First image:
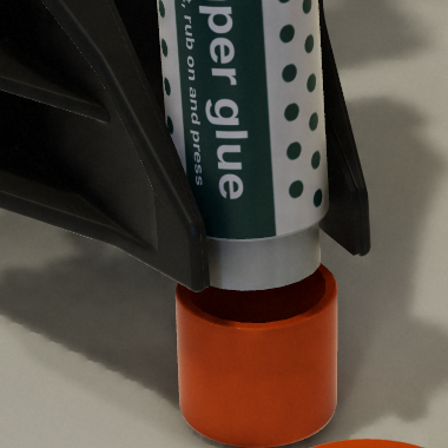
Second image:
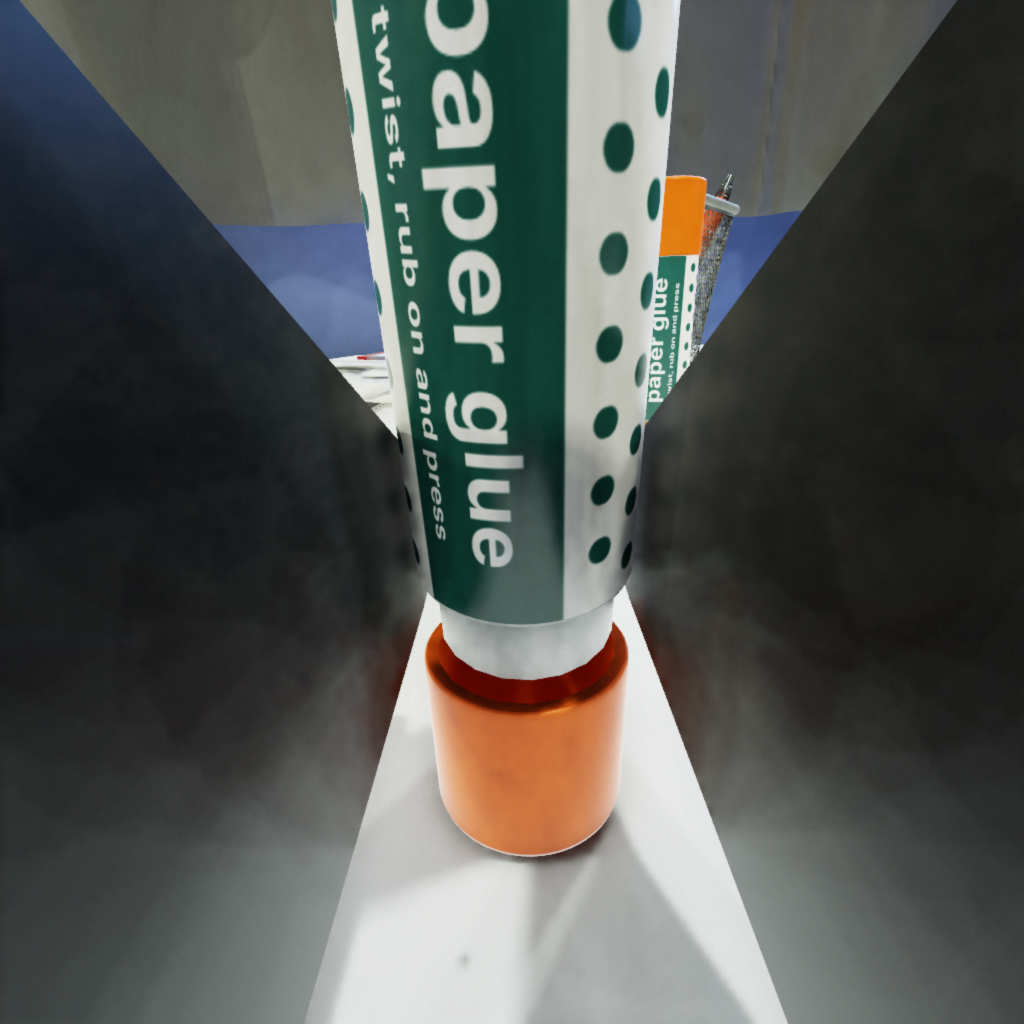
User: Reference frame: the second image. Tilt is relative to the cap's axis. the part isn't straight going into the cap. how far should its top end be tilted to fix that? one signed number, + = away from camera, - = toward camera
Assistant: +8°
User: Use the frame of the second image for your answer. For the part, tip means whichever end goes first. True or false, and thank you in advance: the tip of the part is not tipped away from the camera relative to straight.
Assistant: False
